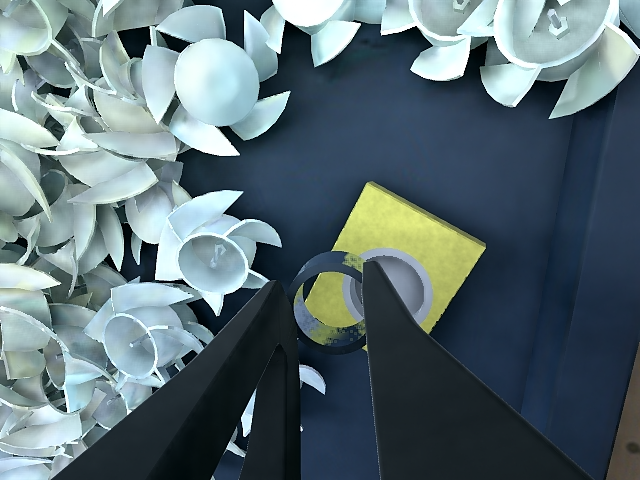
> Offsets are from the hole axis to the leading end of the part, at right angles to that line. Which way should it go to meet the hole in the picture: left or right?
Right
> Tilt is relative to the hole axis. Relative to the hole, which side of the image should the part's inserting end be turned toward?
Right
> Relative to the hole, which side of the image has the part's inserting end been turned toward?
Left
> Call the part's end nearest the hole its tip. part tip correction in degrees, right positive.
11
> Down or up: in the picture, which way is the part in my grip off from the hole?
up
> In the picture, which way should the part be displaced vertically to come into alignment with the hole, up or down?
Down
